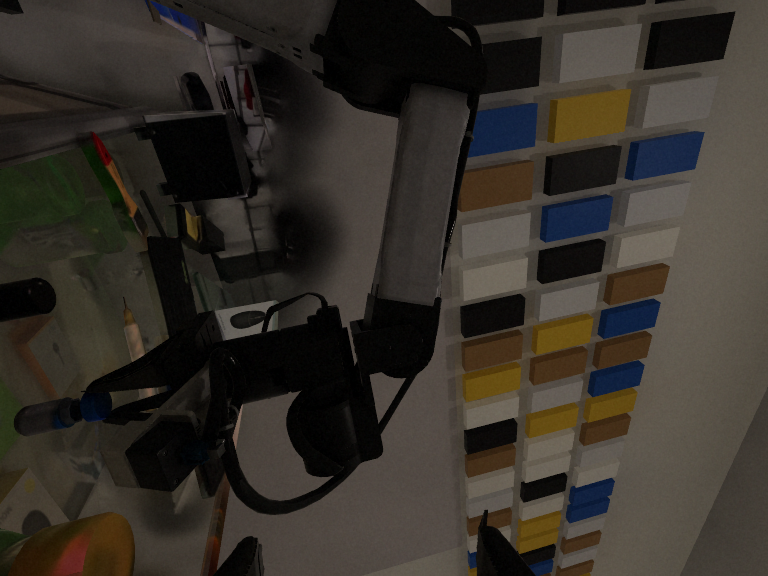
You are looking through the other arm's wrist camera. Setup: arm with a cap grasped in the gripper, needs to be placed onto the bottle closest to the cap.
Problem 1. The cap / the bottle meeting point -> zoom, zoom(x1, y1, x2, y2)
zoom(30, 370, 130, 470)
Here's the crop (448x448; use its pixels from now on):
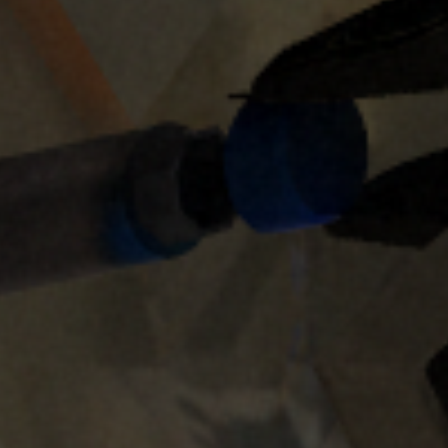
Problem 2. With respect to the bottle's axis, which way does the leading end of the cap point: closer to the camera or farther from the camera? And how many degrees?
0 deg
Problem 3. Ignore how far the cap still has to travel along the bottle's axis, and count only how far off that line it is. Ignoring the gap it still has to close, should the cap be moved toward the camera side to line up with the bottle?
No
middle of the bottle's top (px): (209, 181)
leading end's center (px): (272, 161)
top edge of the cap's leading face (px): (265, 90)
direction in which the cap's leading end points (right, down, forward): [-0.98, 0.18, -0.12]
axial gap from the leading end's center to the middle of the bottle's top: 16.8 mm
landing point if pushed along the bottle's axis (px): (174, 183)
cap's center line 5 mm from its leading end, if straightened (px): (301, 155)
